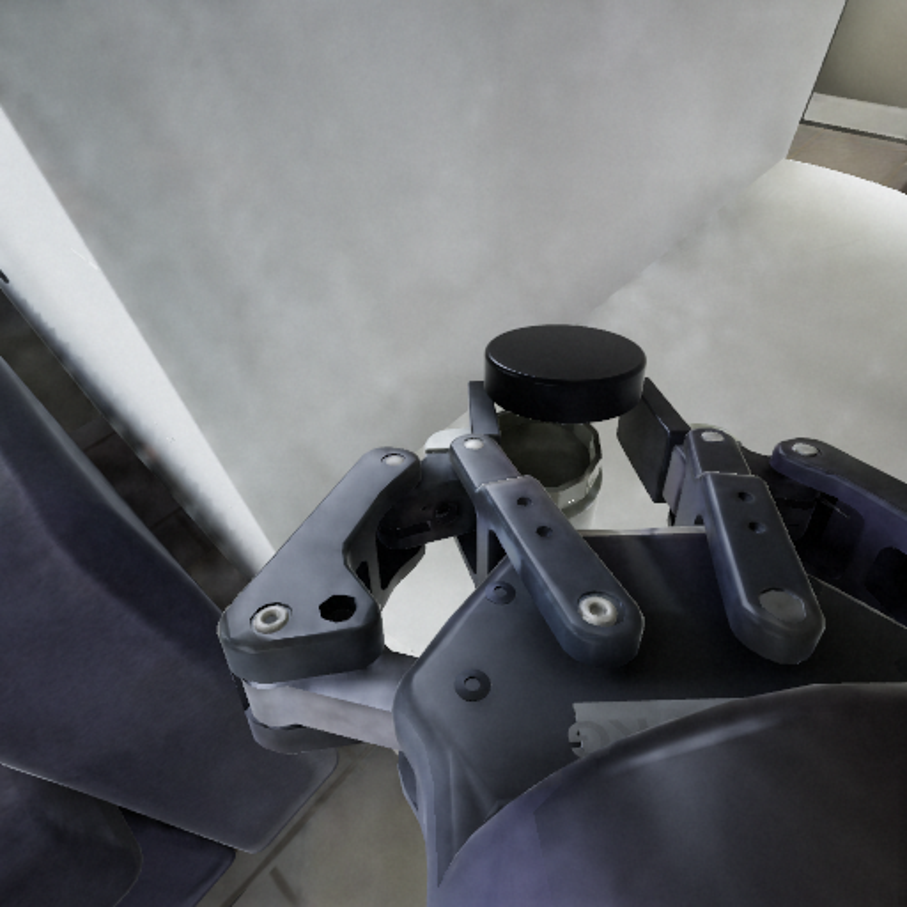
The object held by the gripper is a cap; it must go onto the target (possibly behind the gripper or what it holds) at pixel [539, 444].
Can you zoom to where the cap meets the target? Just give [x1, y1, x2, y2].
[430, 230, 740, 540]
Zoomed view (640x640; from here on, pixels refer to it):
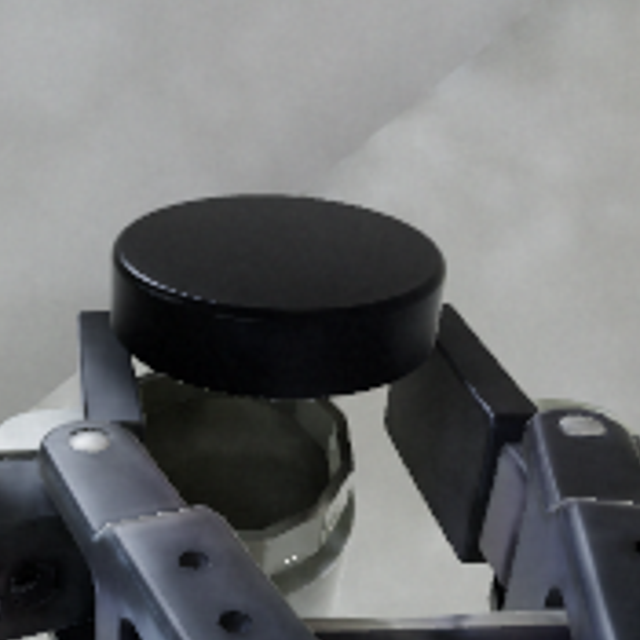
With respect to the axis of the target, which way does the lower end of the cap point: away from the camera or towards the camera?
Towards
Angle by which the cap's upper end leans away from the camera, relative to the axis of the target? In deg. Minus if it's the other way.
18
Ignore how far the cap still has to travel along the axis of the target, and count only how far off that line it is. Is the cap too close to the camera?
No.
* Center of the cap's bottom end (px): (269,324)
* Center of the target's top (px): (226,441)
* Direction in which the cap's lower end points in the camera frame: [0.02, 0.85, 0.53]
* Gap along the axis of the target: 2.13 cm
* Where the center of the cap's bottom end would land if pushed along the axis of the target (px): (258,424)
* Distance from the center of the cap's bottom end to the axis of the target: 0.62 cm
